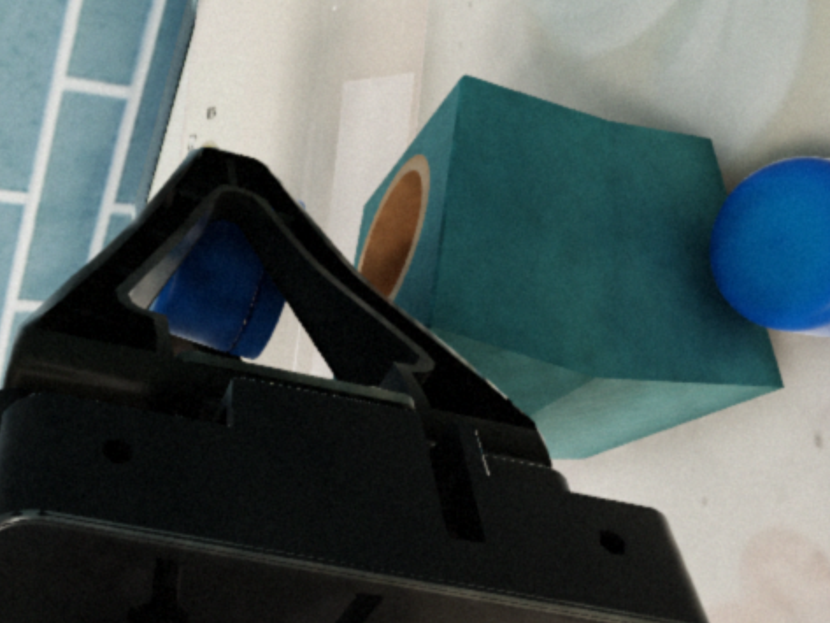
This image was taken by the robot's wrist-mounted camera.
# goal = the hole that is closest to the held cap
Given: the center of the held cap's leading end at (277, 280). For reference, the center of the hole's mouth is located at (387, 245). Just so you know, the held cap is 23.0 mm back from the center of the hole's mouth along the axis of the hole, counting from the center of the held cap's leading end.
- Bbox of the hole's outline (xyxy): [357, 170, 422, 319]
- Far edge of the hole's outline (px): (368, 241)
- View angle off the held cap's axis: 80 degrees
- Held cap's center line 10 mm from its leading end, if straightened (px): (224, 264)
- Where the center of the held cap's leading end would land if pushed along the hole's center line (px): (396, 318)

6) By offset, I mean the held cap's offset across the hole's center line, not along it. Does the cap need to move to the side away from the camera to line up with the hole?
Yes

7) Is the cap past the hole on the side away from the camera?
No

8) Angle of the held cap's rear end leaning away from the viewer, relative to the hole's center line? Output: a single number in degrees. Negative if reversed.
0
